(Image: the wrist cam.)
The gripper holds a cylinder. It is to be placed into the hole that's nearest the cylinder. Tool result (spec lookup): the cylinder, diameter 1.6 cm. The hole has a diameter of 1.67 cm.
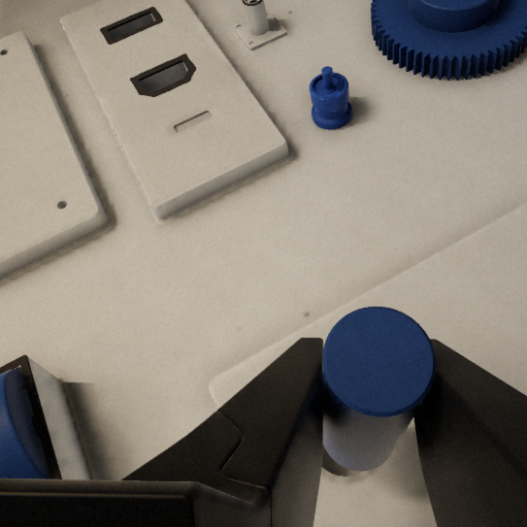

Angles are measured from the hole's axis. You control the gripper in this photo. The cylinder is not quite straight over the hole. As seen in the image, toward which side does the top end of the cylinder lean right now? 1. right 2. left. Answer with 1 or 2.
1
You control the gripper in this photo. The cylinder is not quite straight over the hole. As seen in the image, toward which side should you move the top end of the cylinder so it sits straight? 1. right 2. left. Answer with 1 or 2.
2
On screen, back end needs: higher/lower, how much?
Higher, 3°
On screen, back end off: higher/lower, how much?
Lower, 3°
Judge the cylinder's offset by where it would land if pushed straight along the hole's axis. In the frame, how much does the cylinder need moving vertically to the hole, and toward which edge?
3.2 mm, toward the top edge
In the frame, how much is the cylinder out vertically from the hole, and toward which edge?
3.2 mm, toward the bottom edge
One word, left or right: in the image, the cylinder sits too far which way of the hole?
right
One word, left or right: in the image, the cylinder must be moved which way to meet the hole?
left
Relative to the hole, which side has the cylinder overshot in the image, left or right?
Right
